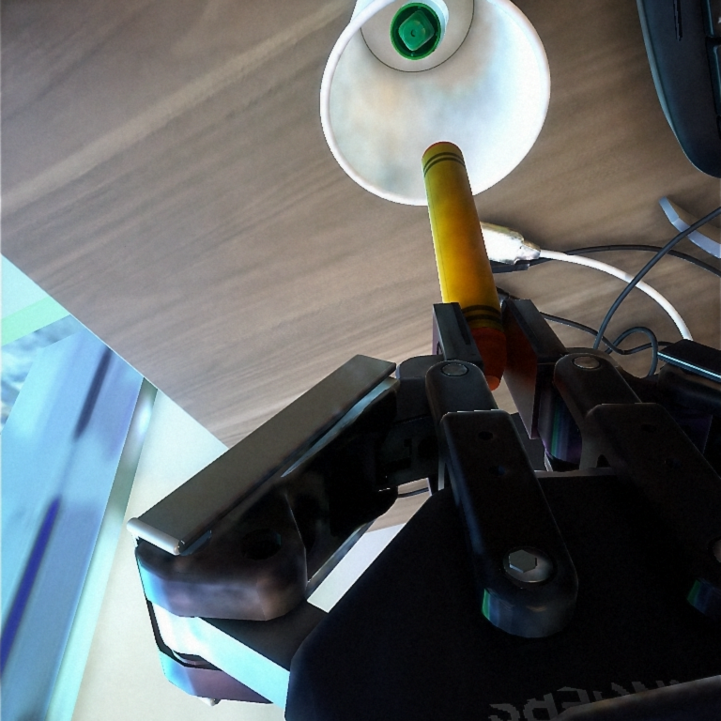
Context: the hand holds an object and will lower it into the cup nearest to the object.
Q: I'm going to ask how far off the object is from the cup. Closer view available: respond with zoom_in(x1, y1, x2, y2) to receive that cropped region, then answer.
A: zoom_in(260, 0, 660, 400)
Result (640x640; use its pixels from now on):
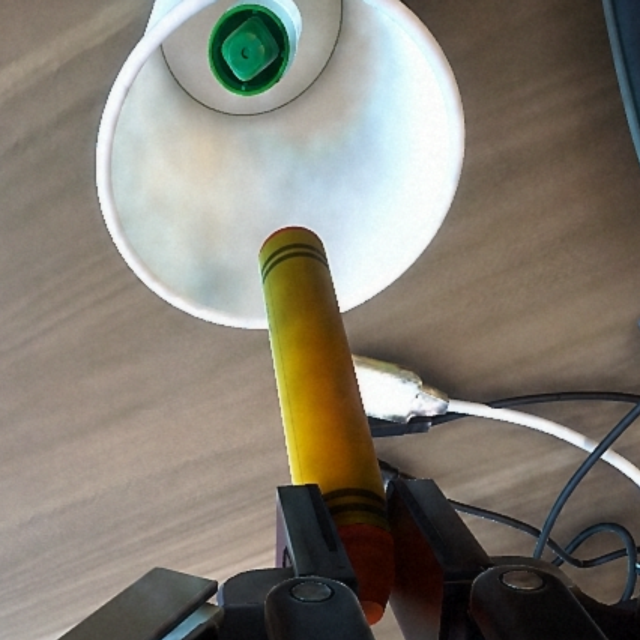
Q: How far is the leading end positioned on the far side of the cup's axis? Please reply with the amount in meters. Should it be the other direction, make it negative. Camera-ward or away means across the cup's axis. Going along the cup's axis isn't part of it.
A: 0.0117
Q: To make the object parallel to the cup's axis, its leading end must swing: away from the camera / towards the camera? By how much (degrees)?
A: towards, 1°
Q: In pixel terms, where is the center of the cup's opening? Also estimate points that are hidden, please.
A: (277, 173)
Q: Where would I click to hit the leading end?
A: (291, 255)
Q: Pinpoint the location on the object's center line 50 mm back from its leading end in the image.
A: (316, 380)
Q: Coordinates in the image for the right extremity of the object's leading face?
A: (323, 247)
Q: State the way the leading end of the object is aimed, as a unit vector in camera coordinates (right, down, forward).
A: [-0.01, -0.73, 0.68]
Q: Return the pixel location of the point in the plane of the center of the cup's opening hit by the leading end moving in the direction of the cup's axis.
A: (283, 217)
